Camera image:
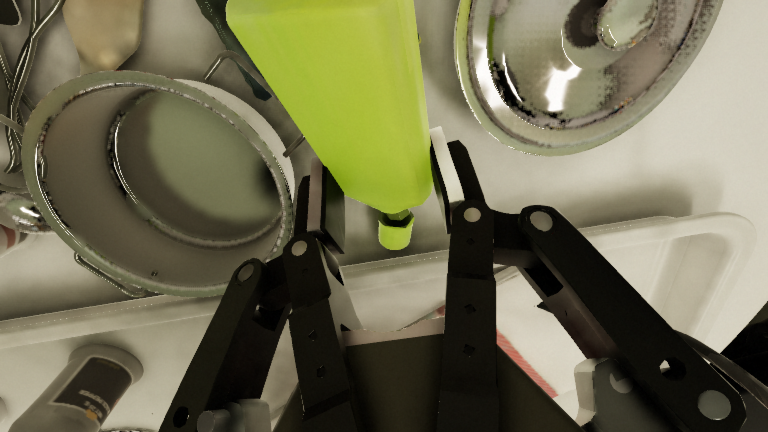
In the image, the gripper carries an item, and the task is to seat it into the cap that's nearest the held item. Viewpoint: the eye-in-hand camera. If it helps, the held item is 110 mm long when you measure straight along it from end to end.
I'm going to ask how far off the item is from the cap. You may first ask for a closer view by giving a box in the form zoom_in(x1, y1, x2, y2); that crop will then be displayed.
zoom_in(320, 120, 450, 250)
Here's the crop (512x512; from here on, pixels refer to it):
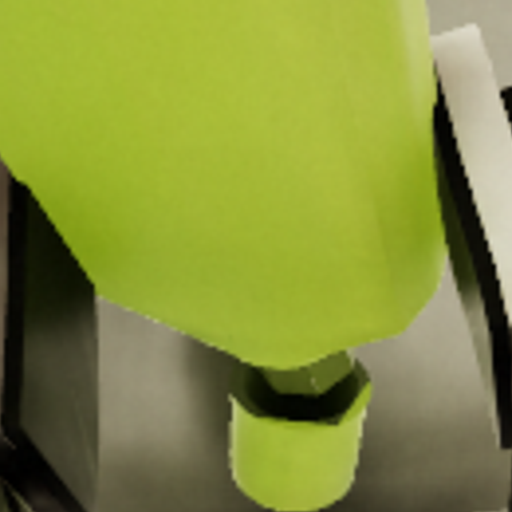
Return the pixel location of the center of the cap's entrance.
(300, 382)
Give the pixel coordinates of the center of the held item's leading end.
(306, 347)
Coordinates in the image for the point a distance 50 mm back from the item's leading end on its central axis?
(219, 126)
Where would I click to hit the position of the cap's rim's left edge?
(241, 377)
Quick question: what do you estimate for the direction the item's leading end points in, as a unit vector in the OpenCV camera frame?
[0.21, 0.41, 0.89]
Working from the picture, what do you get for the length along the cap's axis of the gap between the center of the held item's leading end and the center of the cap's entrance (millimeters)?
6.0 mm
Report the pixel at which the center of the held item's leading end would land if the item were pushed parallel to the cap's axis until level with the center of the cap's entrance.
(302, 381)
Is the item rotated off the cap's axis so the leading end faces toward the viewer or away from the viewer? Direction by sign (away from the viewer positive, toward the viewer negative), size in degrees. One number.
+26
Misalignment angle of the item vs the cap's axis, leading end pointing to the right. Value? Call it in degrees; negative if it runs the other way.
+12
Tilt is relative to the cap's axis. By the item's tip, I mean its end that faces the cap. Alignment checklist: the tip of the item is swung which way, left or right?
right
